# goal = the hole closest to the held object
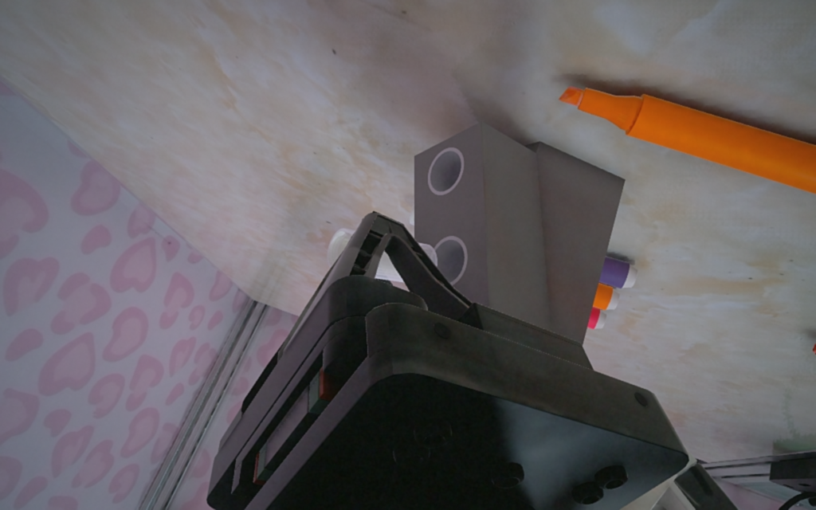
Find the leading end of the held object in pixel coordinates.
(423, 264)
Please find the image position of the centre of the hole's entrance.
(447, 261)
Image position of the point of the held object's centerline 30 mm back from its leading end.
(355, 253)
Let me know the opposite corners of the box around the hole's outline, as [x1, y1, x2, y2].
[431, 239, 464, 283]
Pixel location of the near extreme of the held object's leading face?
(436, 268)
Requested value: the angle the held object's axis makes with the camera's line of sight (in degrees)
50 degrees
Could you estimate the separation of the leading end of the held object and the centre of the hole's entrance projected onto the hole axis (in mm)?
13.8 mm
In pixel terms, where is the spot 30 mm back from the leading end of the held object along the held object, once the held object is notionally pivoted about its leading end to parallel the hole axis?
(359, 246)
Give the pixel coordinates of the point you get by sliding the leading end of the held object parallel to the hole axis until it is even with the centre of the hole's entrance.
(449, 271)
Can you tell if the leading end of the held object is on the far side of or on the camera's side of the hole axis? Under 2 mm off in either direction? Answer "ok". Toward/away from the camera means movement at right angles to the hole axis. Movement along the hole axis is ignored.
Camera's side
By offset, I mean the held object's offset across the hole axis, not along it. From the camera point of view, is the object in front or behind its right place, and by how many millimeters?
In front, 2.4 mm
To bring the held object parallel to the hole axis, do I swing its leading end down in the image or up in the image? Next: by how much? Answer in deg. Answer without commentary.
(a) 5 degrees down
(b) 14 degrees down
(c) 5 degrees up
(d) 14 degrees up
a
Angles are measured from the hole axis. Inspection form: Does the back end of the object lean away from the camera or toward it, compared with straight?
The back end leans 2° away from the camera.
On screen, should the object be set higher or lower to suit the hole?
higher
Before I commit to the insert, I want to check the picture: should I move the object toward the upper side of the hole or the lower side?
Move it toward the upper side in the picture.
